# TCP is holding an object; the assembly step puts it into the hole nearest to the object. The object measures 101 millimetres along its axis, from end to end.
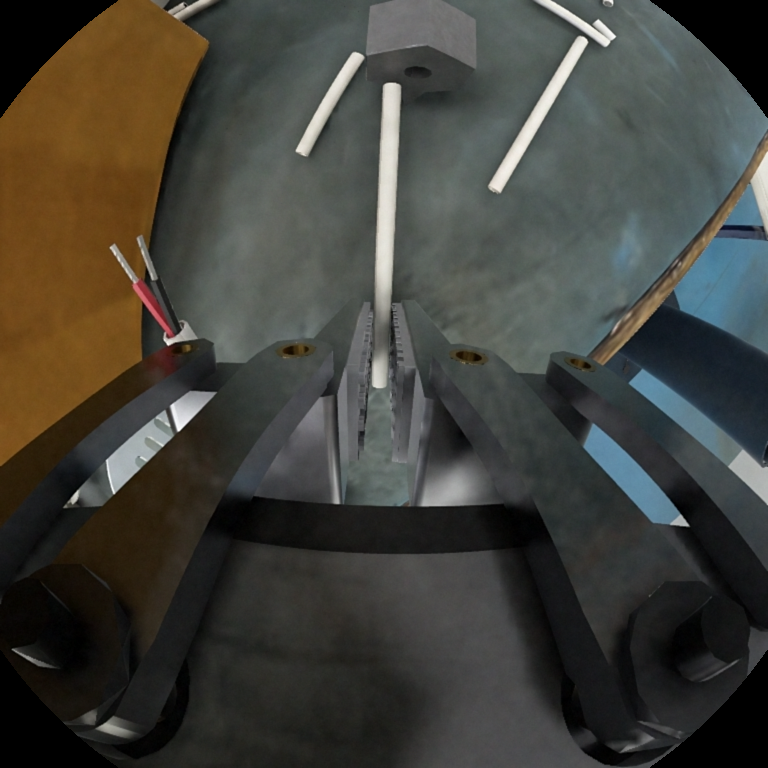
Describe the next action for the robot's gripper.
Shift the object 7 mm right and 3 mm towards the camera. Then slide it straight in.
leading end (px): x=392, y=86
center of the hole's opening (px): x=417, y=72
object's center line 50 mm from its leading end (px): x=385, y=236
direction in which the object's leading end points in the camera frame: [0.04, -0.88, -0.47]
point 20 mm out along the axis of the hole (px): x=415, y=128
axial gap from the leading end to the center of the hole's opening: 4 mm
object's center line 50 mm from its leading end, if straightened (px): x=384, y=236
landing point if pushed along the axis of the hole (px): x=392, y=75
